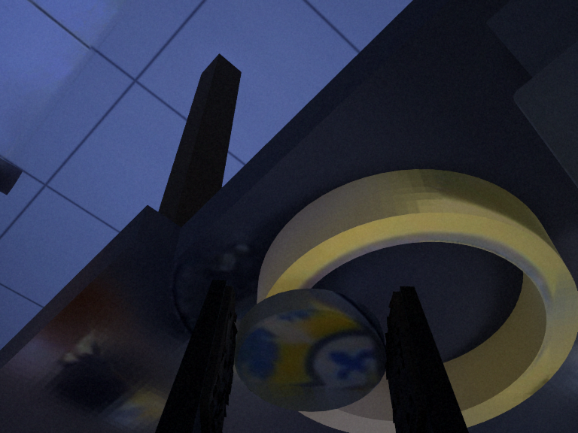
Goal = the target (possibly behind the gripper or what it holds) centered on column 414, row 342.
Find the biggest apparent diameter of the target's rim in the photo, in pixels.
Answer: 263

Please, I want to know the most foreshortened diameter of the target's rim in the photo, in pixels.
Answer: 176

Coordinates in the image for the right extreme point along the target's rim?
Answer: x=546, y=327

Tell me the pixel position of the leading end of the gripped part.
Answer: x=310, y=337

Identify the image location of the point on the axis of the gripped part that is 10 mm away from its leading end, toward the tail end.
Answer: x=310, y=363

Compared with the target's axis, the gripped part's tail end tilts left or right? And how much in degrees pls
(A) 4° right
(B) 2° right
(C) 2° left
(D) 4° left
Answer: C

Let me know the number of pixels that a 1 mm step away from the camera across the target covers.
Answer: 2.2

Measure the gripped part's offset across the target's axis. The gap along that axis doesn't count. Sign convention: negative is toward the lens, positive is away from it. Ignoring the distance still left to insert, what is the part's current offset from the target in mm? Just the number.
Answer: -13

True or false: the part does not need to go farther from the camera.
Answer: False

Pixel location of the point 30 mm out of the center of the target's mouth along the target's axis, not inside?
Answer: x=433, y=424

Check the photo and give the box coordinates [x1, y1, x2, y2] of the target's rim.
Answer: [287, 242, 545, 420]

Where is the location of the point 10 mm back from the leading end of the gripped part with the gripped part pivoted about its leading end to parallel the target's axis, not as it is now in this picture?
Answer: x=311, y=363

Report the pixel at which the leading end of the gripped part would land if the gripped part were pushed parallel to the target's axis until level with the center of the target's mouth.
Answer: x=309, y=325

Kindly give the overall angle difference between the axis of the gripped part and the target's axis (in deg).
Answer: 2
